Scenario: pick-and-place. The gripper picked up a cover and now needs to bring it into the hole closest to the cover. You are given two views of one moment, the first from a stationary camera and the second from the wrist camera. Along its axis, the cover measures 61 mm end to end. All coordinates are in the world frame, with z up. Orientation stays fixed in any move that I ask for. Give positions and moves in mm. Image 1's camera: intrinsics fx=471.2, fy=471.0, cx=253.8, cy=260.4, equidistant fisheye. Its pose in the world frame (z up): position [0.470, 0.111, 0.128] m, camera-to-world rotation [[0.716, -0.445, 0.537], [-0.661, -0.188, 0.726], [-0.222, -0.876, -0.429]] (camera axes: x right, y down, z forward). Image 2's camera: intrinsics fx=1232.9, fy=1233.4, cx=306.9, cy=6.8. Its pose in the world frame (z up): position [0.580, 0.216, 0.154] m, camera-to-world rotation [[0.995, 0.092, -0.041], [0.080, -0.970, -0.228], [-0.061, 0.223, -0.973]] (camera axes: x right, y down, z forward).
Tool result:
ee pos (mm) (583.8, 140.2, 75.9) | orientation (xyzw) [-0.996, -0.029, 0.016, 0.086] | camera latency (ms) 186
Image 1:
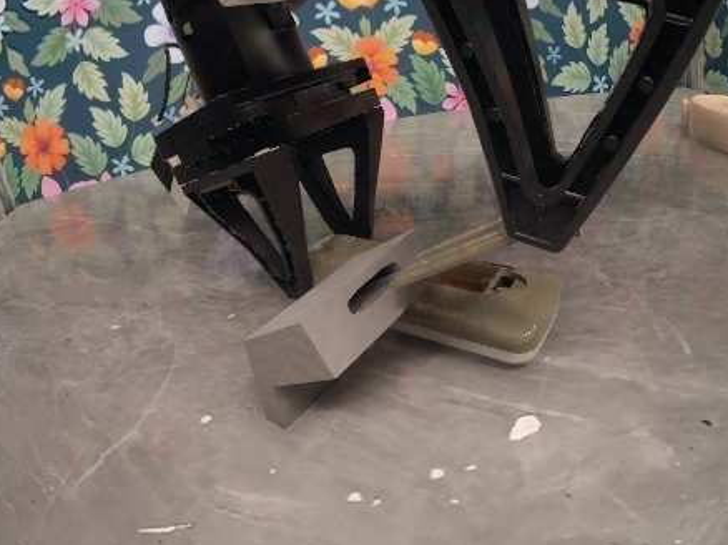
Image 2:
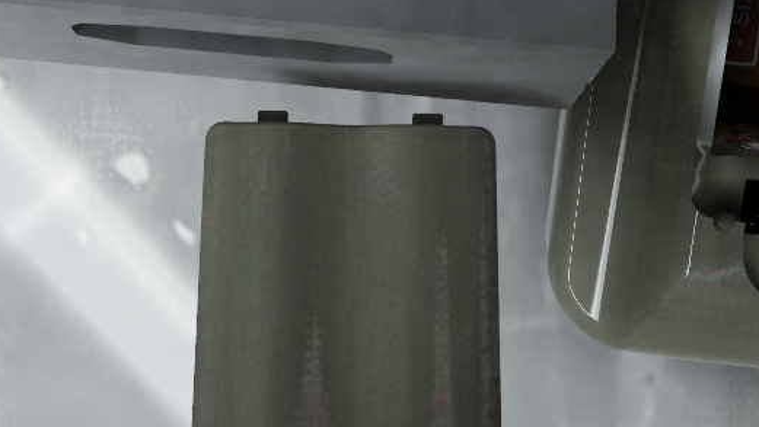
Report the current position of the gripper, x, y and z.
(583.8, 140.2, 75.9)
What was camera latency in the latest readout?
186 ms
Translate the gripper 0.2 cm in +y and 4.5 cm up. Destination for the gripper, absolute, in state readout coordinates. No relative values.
(583.8, 142.2, 120.9)
